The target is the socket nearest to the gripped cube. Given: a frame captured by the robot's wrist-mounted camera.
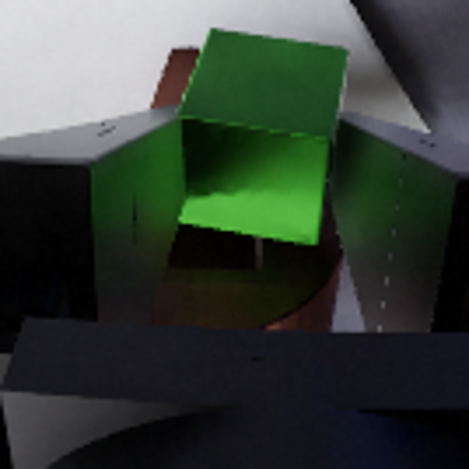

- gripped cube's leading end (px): (259, 185)
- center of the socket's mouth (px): (186, 213)
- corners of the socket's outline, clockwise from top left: (119, 162), (259, 165), (262, 269), (105, 265)
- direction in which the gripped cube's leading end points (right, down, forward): [-0.05, 0.77, 0.63]
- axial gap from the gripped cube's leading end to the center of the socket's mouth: 5 mm
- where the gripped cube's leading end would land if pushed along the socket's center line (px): (258, 205)
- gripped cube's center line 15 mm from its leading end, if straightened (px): (263, 126)
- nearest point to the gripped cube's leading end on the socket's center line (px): (186, 193)
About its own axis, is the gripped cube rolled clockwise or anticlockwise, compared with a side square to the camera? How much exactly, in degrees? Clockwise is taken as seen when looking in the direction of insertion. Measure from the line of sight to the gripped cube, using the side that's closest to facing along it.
8° clockwise
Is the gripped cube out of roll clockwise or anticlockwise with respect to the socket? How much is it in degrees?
11° clockwise
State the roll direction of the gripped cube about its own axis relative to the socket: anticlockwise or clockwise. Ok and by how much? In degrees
11° clockwise
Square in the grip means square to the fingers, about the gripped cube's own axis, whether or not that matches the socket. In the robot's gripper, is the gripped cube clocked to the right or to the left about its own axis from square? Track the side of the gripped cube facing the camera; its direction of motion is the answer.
left
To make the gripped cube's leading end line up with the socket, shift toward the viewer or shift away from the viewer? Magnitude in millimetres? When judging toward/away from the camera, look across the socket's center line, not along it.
3 mm toward
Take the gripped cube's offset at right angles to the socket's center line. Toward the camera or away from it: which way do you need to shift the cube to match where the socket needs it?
Toward
